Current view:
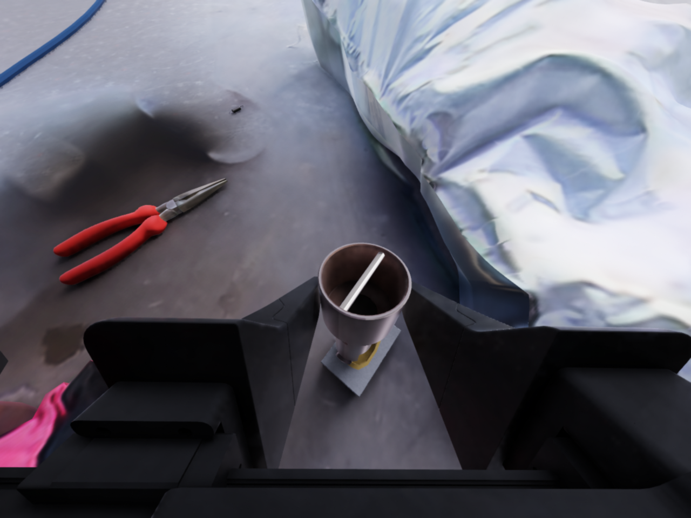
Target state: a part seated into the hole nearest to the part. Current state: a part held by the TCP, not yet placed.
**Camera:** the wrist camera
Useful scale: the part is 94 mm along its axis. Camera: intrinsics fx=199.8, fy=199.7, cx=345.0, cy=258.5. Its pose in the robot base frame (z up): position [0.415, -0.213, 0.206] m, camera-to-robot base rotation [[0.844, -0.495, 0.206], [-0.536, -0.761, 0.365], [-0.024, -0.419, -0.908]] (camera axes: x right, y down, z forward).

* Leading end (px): [352, 342]
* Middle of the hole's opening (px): [362, 341]
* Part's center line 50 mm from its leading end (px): [357, 316]
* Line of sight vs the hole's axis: 3.7°
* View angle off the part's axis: 18.1°
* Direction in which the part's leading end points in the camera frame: [-0.03, 0.65, 0.76]
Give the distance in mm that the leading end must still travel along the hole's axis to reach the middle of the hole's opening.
Unclear when looking along the axis: probably 0 to 11 mm. A side view would settle it.
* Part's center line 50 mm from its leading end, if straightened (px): [353, 339]
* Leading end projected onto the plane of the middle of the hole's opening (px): [352, 342]
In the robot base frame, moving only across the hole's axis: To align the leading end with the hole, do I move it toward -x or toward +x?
+x
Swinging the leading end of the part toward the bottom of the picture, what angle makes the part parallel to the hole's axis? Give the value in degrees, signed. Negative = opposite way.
-15.8
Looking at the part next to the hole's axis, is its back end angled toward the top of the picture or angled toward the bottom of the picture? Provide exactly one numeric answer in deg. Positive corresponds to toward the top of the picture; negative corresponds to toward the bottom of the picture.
15.8
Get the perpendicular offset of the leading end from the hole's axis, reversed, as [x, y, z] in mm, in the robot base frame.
[6.9, -3.4, 0.0]
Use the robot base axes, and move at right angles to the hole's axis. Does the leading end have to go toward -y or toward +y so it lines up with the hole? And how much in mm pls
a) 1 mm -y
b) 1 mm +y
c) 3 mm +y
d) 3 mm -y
d
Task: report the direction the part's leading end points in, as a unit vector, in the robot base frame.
[-0.19, -0.20, -0.96]
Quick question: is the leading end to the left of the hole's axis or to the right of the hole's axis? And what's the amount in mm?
Left, 8 mm
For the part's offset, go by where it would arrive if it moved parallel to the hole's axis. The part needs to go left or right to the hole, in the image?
Right
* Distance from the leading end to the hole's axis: 8 mm
